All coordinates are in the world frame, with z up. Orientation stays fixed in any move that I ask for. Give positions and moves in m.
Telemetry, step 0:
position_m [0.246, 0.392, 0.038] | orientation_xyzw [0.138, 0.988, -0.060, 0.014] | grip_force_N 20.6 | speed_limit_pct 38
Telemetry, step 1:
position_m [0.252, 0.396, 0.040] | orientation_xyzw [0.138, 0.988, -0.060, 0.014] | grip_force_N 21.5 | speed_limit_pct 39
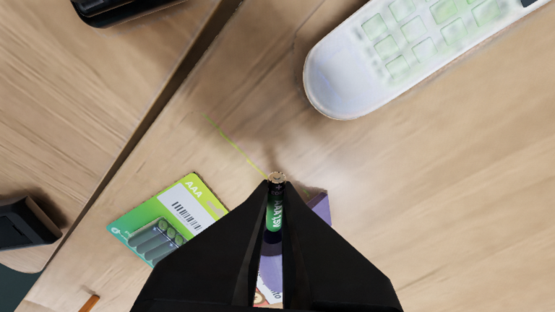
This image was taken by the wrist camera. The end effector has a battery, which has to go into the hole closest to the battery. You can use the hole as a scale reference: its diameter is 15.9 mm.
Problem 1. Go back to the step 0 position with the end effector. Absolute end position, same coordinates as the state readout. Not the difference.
[0.246, 0.392, 0.038]

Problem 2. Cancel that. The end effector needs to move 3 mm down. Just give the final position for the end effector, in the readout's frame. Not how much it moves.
[0.252, 0.396, 0.037]
